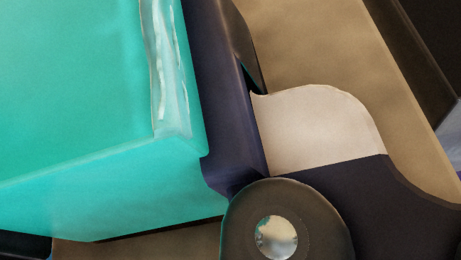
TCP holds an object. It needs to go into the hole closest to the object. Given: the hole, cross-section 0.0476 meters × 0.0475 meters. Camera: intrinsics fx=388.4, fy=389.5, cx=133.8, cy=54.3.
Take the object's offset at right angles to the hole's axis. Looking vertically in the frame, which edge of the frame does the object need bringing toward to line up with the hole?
The top edge
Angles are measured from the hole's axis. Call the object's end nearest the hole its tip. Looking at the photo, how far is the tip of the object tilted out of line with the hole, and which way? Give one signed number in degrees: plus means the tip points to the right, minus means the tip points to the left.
3°
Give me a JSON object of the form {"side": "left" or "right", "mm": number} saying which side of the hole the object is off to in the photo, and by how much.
{"side": "right", "mm": 2}
